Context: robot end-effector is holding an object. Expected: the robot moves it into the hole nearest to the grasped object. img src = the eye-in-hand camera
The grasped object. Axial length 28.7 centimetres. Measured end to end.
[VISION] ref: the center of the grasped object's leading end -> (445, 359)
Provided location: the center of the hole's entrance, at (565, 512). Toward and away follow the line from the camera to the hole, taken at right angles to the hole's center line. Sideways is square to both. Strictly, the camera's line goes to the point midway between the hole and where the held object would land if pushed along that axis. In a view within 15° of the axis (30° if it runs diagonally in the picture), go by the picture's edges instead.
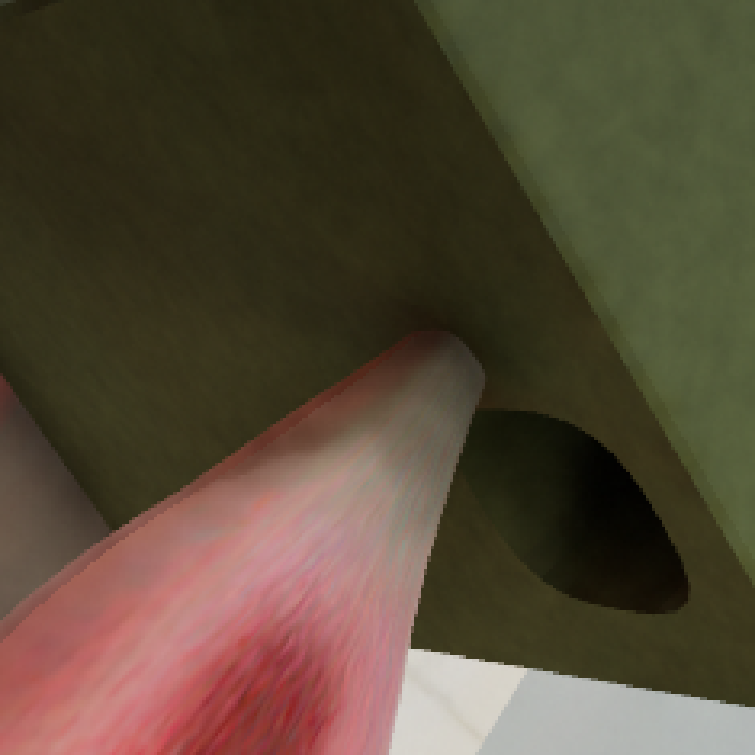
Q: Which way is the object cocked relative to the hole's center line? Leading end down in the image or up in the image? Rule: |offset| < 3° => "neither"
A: up
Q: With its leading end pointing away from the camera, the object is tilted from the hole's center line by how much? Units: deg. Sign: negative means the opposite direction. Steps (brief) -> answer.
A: If it were straight, the object would be seen about 62° from end-on
It's seen about 56° from end-on
Its back end leans 62 - 56 = 6° closer to the camera, so its leading end points farther from the camera
Answer: +6
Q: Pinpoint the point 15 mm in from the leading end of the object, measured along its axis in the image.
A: (278, 572)
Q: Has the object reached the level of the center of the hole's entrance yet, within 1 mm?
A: yes
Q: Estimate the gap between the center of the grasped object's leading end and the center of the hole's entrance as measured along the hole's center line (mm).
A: 0.5
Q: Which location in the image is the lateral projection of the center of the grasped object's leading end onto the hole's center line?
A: (559, 518)
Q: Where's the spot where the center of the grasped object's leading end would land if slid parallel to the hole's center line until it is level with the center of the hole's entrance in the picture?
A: (451, 353)
